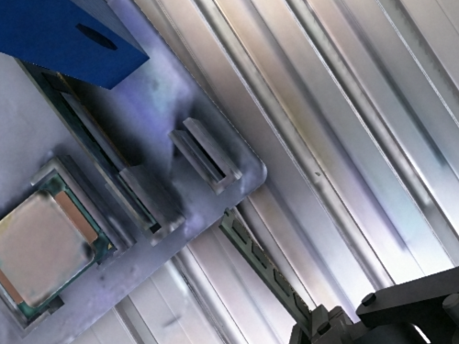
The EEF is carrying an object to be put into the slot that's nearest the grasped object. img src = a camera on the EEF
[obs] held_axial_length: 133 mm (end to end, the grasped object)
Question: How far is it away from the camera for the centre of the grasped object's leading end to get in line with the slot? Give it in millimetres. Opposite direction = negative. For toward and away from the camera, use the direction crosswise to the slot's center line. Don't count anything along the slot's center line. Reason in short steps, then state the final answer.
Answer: Leading end at (223, 215), slot at (99, 38)
Gap along the axis ≈ 82.5 mm
Pushed straight in, it lands at (104, 63)
Its miss has a component of 24.3 px away from the camera
Scale that way ≈ 1.19 px/mm
Offset = 24.3 / 1.19 = 20.4 mm
=> -20.4
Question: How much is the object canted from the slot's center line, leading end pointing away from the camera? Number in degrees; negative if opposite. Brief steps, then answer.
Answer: Leading end at (223, 215)
50 mm back along its center line: (297, 306)
If it were straight, that would be at (296, 310)
The difference has a component of 2.5 px away from the camera
At about 0.95 px/mm, that's 2.5 / 0.95 = 2.6 mm
Its back end leans asin(2.6 / 50) = 3° that way, so its leading end points towards the camera
=> -3
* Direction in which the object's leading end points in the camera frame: [-0.63, -0.78, -0.03]
